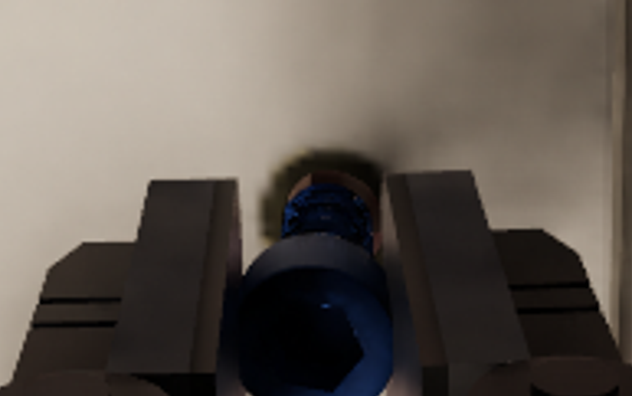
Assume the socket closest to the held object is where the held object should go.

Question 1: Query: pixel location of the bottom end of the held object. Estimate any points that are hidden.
[327, 224]
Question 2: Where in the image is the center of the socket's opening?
[333, 222]
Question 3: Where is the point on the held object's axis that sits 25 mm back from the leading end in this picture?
[314, 330]
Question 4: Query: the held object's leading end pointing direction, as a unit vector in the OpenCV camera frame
[0.06, -0.27, 0.96]
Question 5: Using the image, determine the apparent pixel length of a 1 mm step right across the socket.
11.2
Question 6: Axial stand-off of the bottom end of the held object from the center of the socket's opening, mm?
1 mm
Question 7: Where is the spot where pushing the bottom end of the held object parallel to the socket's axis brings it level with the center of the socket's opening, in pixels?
[330, 220]
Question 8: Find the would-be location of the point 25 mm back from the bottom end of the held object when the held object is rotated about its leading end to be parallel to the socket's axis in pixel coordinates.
[253, 328]
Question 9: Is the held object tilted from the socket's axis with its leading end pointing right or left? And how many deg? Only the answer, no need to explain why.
left, 11 degrees
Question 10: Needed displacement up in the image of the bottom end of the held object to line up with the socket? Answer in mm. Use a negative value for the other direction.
0
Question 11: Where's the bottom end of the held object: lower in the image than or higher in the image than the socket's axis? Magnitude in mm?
0 mm
